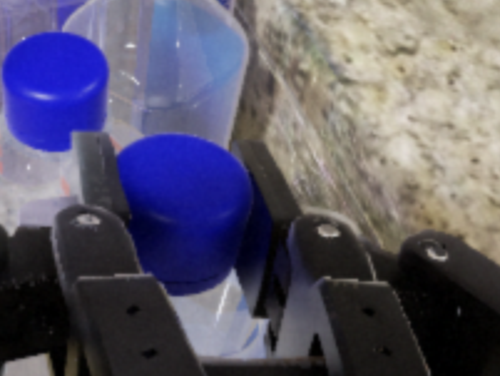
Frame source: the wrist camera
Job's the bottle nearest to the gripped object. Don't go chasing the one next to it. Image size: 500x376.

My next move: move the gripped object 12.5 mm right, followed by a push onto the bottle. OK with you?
Not yet. Tilt the gripped object's upper end 10° closer to the camera, pivoting on its lower end. Then make that move, and guide it straight on.
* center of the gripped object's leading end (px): [168, 244]
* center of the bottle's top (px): [221, 273]
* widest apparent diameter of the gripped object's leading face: 137 px
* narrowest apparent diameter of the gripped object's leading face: 97 px
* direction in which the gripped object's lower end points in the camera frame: [-0.05, 0.74, 0.67]
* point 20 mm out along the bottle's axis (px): [238, 218]
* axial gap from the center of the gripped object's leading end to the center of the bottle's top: 6.3 mm
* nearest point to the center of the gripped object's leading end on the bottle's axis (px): [226, 257]
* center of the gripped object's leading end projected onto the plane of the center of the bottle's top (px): [165, 261]
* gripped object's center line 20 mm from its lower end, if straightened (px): [180, 185]
